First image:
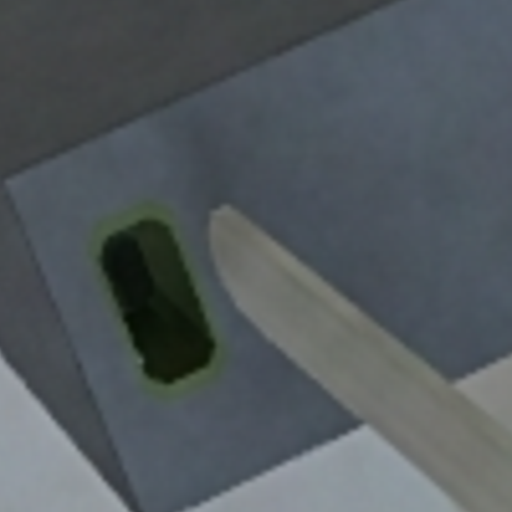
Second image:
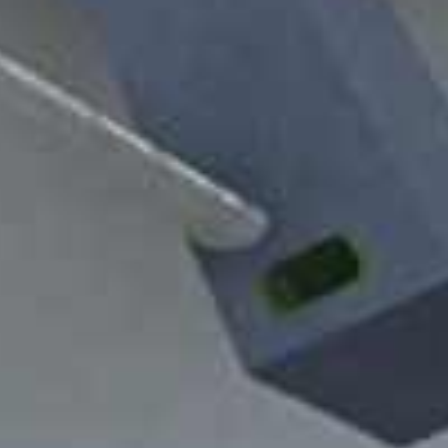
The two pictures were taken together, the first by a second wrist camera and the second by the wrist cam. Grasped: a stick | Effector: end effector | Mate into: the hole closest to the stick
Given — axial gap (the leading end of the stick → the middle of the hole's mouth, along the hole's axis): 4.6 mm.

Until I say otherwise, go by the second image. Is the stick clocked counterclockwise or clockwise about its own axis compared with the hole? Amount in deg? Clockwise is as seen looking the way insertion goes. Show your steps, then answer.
Across its leading end, its midline runs from (221, 246) to (270, 227)
Matched to the hole, that would run from (222, 248) to (269, 225)
So it's rolled about 4° clockwise
So: clockwise, 4 deg
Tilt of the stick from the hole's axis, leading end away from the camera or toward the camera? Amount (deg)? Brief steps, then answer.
Leading end at (245, 237)
30 mm back along its center line: (93, 148)
If it were straight, that would be at (95, 152)
The difference has a component of 2.9 px away from the camera
At about 9.95 px/mm, that's 2.9 / 9.95 = 0.3 mm
Its back end leans asin(0.3 / 30) = 1° that way, so its leading end points toward the camera
So: toward, 1 deg
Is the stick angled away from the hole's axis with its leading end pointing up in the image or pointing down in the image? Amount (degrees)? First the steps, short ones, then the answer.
Leading end at (245, 237)
30 mm back along its center line: (93, 148)
If it were straight, that would be at (95, 152)
The difference has a component of 3.2 px up in the image
At about 10.62 px/mm, that's 3.2 / 10.62 = 0.3 mm
Its back end leans asin(0.3 / 30) = 1° that way, so its leading end points down in the image
So: down, 1 deg
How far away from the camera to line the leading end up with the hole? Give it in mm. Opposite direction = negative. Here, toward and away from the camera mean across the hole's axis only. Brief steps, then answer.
The second image: leading end at (245, 237), hole at (311, 274)
The first image: leading end at (224, 250), hole at (158, 302)
Let g be the gap along the axis, d the offset away from the second image's camera, and s the offset downward in the second image
s ≈ 0.0 mm
In the second image it looks 6.5 mm out along the axis: 0.45 g + 0.89 d = 6.5
In the first image it looks 0.6 mm out along the axis: 0.4 g - 0.26 d - 0.88 s = 0.6
Solving: g = 4.7 mm, d = 4.9 mm
So: -4.9
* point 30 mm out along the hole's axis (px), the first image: (325, 468)
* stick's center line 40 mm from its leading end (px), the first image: (488, 474)
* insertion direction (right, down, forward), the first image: [-0.35, -0.32, 0.88]
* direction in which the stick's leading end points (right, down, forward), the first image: [-0.36, -0.32, 0.88]
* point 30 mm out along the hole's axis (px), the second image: (163, 191)
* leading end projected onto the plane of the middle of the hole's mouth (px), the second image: (267, 249)
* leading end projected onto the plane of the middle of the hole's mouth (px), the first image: (200, 228)
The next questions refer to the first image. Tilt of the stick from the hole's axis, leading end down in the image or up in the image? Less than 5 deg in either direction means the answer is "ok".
ok
